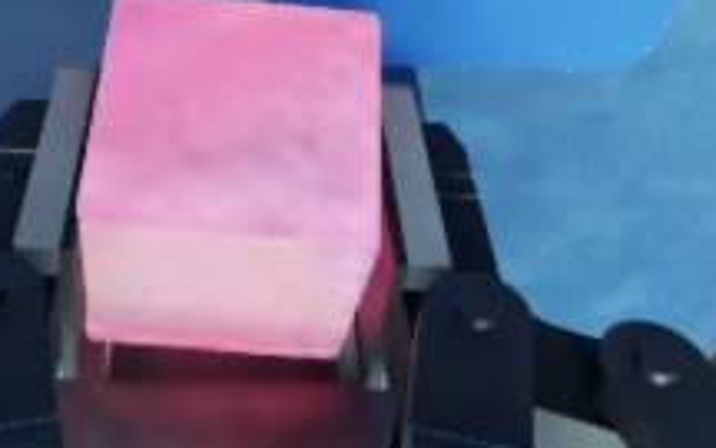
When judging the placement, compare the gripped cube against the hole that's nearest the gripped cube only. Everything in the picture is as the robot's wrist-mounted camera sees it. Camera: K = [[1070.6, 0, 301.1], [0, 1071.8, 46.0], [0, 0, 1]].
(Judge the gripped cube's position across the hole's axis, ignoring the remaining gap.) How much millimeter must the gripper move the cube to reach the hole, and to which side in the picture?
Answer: 2.2 mm to the right

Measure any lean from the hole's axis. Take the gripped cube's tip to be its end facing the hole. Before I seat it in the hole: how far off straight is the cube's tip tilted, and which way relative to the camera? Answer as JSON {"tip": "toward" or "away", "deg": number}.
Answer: {"tip": "away", "deg": 10}

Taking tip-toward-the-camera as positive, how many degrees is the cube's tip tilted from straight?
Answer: -10 degrees

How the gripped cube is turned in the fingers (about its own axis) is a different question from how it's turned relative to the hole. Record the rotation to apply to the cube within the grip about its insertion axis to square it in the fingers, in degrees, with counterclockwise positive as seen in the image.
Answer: +3°

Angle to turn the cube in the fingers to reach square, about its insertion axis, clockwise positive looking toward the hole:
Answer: -3°

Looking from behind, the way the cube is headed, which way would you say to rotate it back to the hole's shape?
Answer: Counterclockwise.

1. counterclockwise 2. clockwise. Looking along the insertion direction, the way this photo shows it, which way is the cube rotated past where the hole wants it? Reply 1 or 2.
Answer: 2
